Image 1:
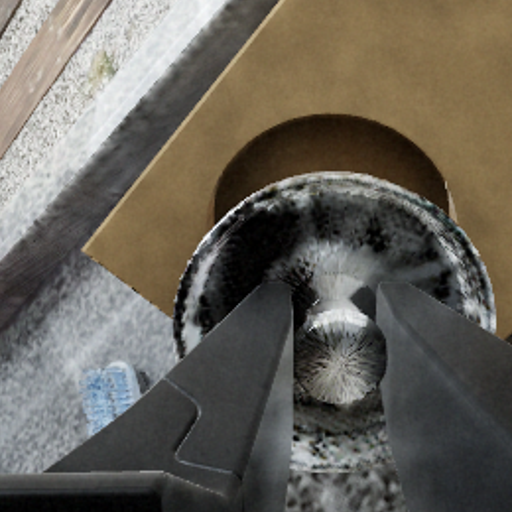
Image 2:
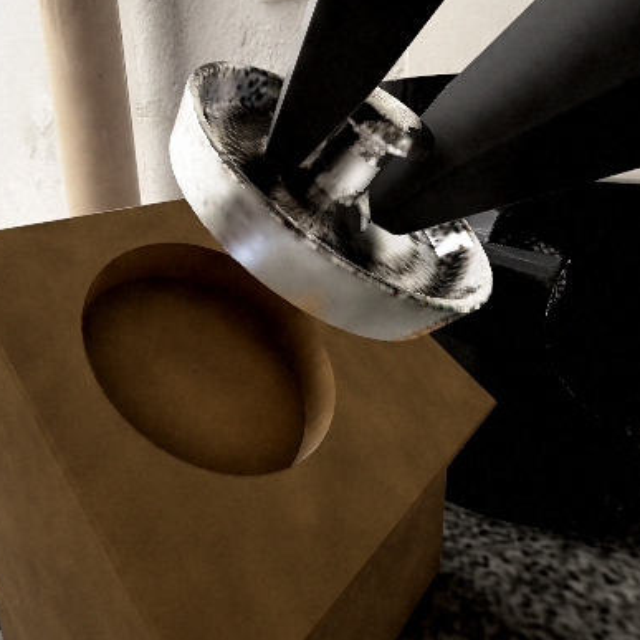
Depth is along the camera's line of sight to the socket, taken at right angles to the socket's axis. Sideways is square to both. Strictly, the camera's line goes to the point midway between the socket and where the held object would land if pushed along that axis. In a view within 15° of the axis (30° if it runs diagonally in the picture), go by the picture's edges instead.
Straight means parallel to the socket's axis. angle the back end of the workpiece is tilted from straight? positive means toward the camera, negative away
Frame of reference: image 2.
-2.9°
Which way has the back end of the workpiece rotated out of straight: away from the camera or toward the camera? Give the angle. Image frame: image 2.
Away from the camera, 2.9°
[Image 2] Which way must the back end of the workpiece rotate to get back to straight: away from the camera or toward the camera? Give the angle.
Toward the camera, 2.9°
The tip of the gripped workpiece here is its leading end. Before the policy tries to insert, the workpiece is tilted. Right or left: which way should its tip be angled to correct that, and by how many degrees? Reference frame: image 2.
Right, 4.2 degrees
